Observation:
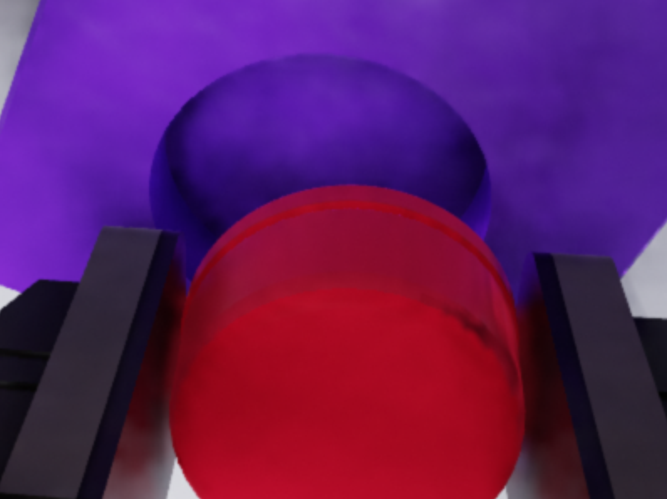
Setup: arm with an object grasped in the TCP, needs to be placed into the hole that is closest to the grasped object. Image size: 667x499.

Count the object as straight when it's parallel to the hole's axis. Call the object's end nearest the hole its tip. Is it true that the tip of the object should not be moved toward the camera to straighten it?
No

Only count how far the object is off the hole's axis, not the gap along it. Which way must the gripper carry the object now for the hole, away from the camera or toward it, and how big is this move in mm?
Toward the camera, 5 mm.

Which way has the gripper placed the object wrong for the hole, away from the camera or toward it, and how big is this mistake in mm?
Away from the camera, 5 mm.

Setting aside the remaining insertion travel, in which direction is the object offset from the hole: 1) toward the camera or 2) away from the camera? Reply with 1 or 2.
2

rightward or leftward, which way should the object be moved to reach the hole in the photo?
leftward

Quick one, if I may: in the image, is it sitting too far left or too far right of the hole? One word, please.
right

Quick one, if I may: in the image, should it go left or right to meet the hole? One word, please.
left
